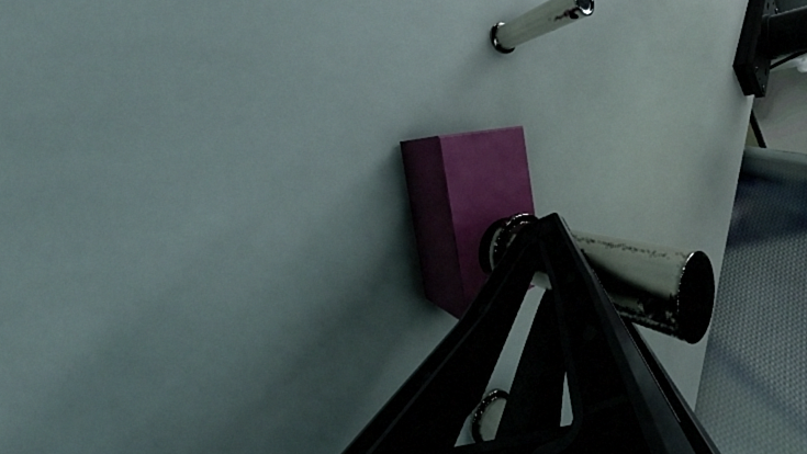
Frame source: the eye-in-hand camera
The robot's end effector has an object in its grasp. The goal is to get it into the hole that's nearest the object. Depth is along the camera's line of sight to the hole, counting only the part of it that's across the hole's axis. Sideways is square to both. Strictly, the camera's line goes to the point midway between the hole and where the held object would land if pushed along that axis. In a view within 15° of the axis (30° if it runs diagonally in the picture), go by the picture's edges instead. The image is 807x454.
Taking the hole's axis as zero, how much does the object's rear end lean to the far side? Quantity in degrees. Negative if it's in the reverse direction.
-0.4
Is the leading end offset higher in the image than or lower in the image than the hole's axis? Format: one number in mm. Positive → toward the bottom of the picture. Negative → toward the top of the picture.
-1.4
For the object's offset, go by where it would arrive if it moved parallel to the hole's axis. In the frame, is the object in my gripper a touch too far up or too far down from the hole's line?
up
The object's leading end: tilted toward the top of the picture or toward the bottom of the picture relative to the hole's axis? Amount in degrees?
0.2° down
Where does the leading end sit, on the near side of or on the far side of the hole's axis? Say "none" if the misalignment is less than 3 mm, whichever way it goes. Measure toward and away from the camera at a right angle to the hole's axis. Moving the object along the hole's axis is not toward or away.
Near side
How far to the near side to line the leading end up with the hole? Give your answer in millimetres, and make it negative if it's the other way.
-12.7
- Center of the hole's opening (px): [505, 248]
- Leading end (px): [518, 248]
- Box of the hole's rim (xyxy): [478, 217, 528, 280]
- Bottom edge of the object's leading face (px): [508, 284]
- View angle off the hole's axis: 38.5°
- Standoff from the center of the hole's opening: 23.3 mm
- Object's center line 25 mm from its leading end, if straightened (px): [569, 262]
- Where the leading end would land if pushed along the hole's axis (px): [482, 238]
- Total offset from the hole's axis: 12.8 mm
